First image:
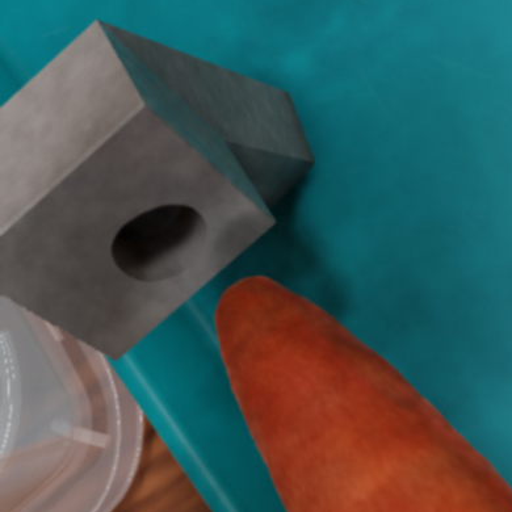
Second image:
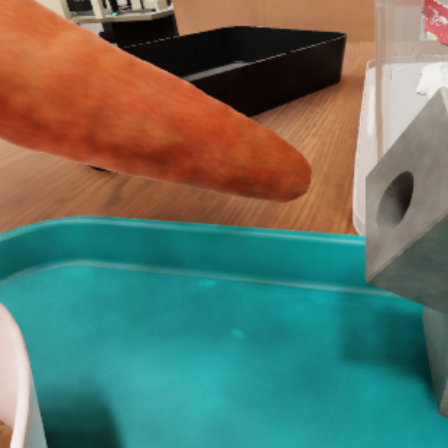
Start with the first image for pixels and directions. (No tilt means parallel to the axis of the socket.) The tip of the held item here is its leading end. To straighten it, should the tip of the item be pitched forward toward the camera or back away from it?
The tip should be pitched forward toward the camera.
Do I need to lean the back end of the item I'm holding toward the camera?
No.
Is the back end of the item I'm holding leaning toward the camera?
Yes.
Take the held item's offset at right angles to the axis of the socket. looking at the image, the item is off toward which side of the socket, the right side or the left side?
the right side
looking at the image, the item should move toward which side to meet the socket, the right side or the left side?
the left side
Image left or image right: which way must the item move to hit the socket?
Image left
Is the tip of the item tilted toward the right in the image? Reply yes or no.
no
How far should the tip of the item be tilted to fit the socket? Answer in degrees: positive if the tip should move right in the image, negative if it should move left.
+2°
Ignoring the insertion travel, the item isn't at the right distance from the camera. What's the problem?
It's too close to the camera.
